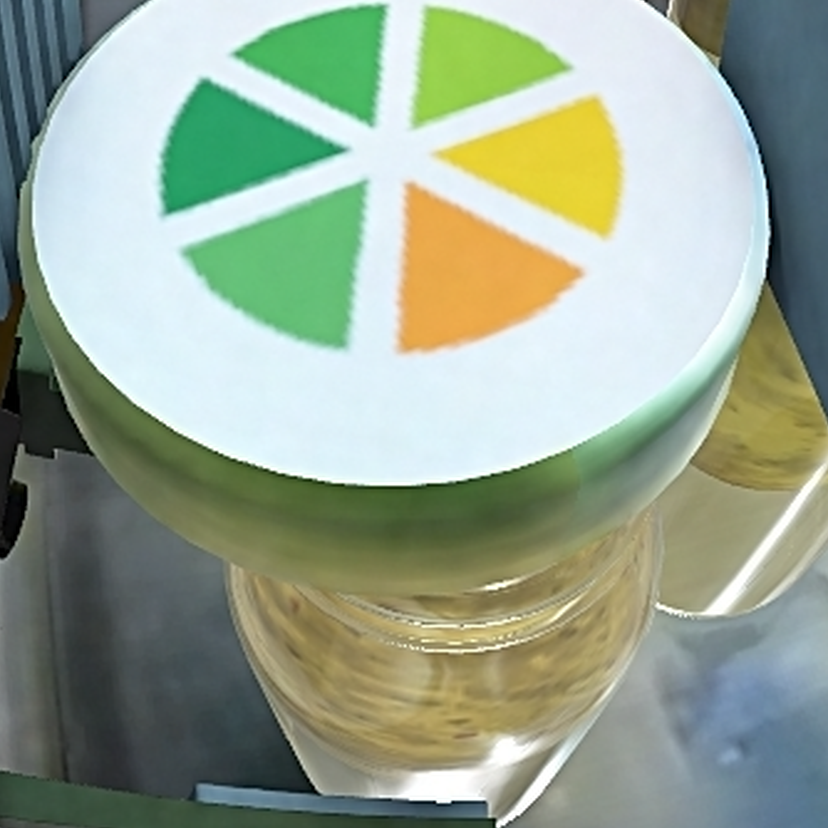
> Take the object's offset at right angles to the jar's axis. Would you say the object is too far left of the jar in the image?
Yes
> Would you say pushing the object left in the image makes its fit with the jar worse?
Yes
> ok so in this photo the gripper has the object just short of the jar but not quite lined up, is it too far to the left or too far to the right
too far to the left
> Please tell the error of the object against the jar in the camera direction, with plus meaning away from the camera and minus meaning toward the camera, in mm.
-8.1 mm
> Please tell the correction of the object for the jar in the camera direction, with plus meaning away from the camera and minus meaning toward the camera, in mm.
+8.1 mm
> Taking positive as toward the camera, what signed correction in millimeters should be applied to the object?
-8.1 mm
